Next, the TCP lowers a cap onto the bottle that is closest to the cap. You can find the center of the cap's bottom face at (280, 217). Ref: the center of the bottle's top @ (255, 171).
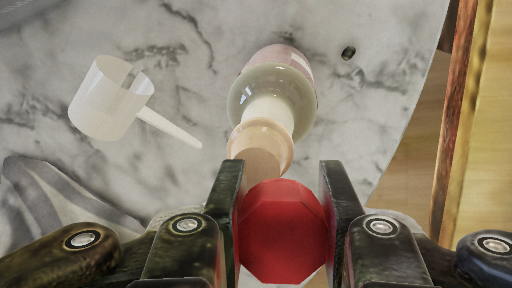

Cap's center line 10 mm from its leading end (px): (280, 234)
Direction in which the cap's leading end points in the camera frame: [0.04, -0.27, 0.96]
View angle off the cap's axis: 26°
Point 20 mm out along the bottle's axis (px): (248, 197)
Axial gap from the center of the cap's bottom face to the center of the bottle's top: 28 mm
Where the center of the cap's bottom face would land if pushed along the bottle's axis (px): (283, 176)
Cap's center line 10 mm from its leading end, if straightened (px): (278, 237)
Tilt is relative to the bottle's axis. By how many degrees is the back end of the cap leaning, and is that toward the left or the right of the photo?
3°, toward the right.
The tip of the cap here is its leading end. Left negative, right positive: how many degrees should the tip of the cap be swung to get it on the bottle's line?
3°
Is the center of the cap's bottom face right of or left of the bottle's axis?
Right
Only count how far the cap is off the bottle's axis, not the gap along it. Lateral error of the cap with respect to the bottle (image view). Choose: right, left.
Right
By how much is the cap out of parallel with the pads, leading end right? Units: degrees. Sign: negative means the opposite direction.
0
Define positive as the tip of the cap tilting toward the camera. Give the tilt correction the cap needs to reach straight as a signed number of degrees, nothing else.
5
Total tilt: 5°
